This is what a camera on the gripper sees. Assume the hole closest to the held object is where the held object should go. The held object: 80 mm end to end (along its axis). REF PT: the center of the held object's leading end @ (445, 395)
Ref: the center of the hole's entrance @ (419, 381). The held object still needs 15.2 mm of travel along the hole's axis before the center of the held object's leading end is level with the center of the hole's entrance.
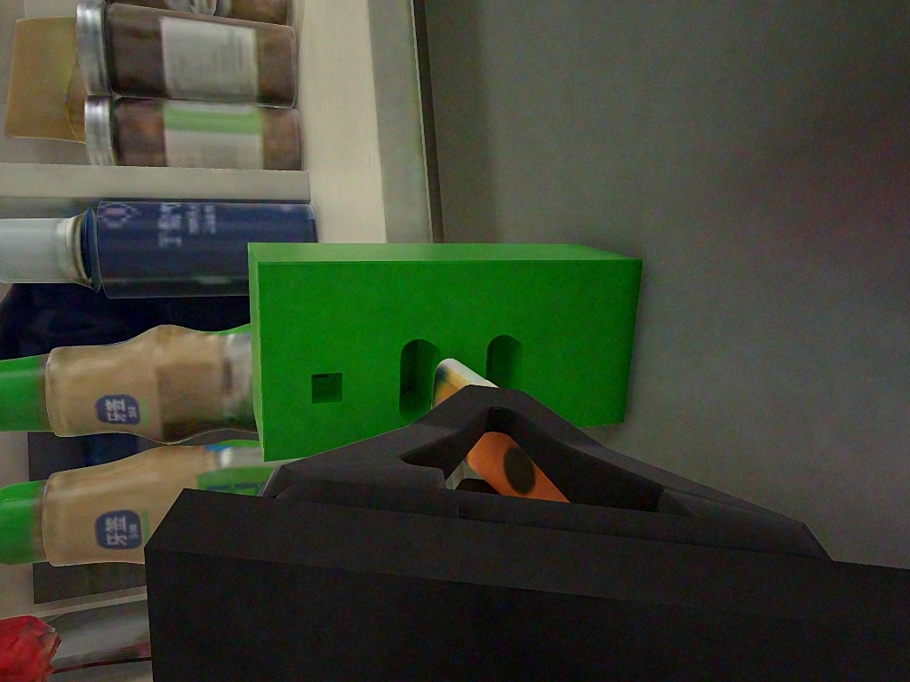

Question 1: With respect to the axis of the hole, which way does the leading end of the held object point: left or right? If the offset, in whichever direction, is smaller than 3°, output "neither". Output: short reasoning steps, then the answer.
Leading end at (445, 395)
30 mm back along its center line: (517, 450)
If it were straight, that would be at (490, 440)
The difference has a component of 29.4 px right
At about 4.11 px/mm, that's 29.4 / 4.11 = 7.2 mm
Its back end leans asin(7.2 / 30) = 14° that way, so its leading end points left
So: Left
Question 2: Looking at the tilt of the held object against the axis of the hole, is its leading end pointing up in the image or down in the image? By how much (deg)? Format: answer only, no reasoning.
8° up
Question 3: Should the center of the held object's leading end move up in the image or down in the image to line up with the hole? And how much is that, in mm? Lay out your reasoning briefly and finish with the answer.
Leading end at (445, 395), hole at (419, 381)
Gap along the axis ≈ 15.2 mm
Pushed straight in, it lands at (427, 377)
Its miss has a component of 2.8 px up in the image
Scale that way ≈ 3.34 px/mm
Offset = 2.8 / 3.34 = 0.8 mm
So: 0.8 mm down
